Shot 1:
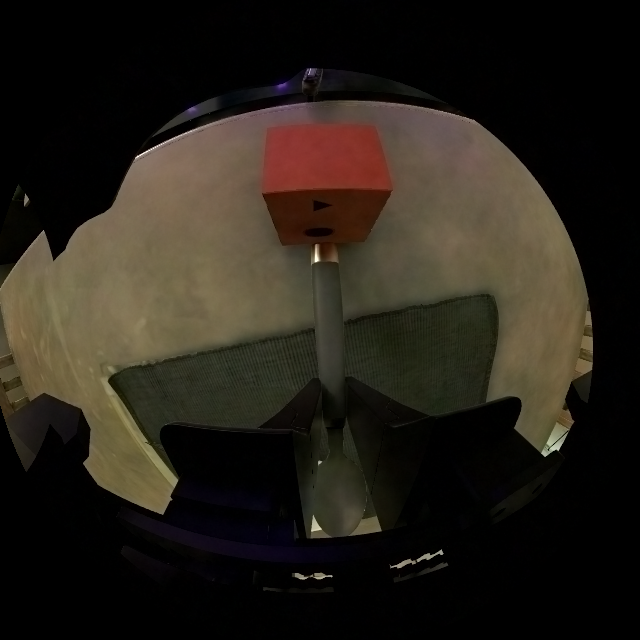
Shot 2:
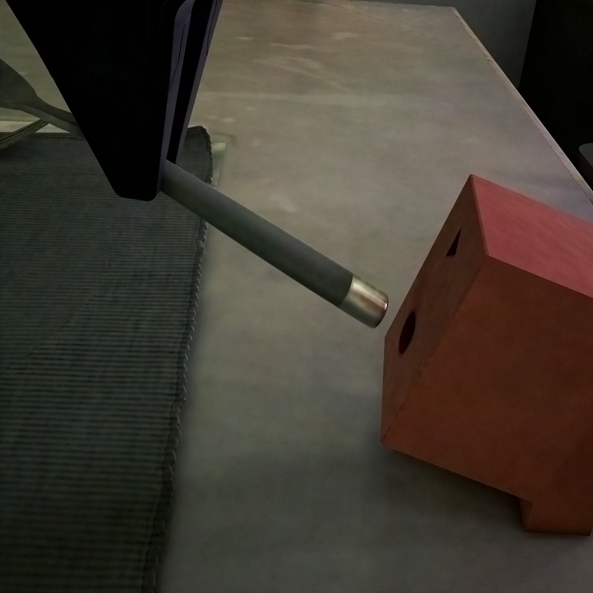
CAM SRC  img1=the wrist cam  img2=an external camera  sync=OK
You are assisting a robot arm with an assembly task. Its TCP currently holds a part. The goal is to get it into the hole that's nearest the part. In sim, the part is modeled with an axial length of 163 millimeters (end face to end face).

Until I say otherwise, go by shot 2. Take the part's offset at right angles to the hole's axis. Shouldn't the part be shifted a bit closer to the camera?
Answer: No

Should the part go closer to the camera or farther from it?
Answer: Farther

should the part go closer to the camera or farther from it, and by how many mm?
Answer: farther from the camera, 4 mm

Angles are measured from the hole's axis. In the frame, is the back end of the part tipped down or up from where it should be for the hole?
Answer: up

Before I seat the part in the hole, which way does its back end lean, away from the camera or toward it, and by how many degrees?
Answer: Toward the camera, by 3.7 degrees.

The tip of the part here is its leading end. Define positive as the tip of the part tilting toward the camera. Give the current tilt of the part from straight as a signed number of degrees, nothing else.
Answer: -3.7

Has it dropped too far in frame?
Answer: No

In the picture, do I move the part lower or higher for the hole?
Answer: Move it lower in the picture.

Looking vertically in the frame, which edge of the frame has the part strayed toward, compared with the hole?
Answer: The top edge
